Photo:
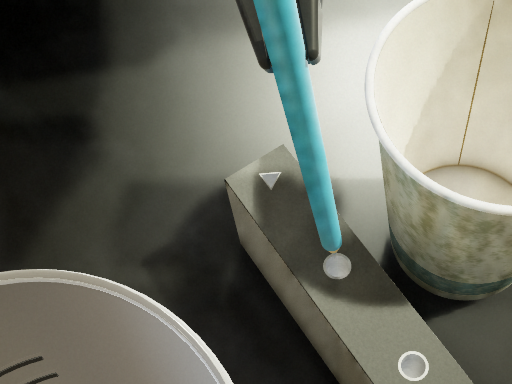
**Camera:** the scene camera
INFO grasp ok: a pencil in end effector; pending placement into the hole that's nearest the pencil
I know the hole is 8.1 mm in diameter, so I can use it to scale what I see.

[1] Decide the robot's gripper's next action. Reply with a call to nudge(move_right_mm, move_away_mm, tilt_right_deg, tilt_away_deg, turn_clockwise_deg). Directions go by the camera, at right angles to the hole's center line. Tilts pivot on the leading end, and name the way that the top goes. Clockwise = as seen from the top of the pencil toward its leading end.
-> nudge(1.0, -3.9, 4, 7, 0)

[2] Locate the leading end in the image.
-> [334, 253]

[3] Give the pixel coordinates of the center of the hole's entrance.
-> [337, 266]

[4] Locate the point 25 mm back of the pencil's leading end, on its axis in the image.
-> [329, 231]

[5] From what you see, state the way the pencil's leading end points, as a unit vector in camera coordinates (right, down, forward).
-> [0.16, 0.35, 0.93]

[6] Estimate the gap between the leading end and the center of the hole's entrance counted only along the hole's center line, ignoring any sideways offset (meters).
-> 0.002

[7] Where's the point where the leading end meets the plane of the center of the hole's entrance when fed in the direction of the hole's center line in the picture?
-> [334, 255]

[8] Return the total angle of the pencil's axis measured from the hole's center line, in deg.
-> 8
